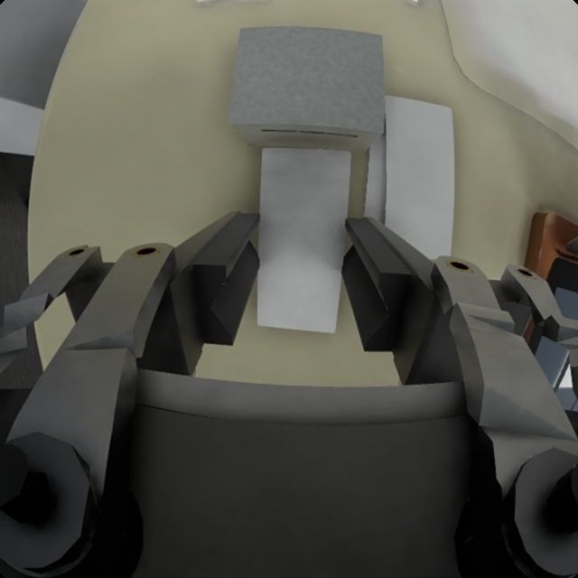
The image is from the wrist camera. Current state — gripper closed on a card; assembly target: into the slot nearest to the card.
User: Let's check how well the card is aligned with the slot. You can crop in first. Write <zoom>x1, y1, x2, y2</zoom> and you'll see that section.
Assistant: <zoom>140, 110, 480, 450</zoom>
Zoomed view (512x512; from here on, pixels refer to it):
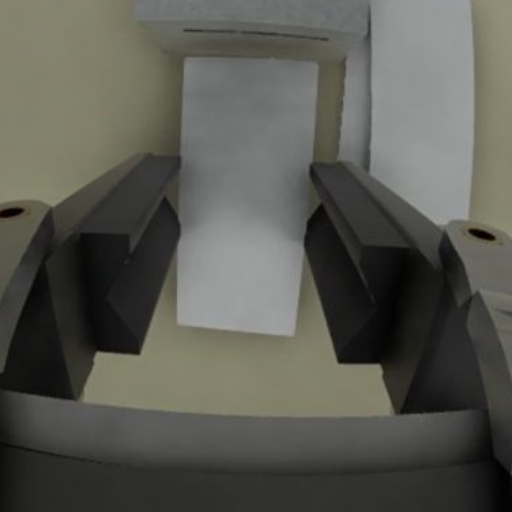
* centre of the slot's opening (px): [255, 32]
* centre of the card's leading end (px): [251, 58]
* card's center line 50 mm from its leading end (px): [240, 247]
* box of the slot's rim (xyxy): [181, 29, 329, 41]
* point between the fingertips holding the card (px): [243, 197]
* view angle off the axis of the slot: 73 degrees
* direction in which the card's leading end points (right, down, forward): [0.05, -0.95, -0.31]
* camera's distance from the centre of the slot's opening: 10.5 cm
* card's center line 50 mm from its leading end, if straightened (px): [238, 250]
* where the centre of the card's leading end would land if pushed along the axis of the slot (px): [252, 40]

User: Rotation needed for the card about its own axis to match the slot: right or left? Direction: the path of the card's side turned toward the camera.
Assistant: right

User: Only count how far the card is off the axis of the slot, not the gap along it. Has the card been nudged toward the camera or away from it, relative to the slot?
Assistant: Away from it

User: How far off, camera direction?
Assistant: 7 mm too far from the camera.

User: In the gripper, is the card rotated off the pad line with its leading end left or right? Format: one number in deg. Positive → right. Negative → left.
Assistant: 1

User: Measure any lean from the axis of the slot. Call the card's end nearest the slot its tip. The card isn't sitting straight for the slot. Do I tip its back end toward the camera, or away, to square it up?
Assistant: Toward

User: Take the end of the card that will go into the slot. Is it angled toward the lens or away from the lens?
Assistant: Toward the lens

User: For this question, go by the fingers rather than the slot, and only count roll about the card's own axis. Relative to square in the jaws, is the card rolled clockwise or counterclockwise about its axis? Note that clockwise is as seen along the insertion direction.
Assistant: counterclockwise
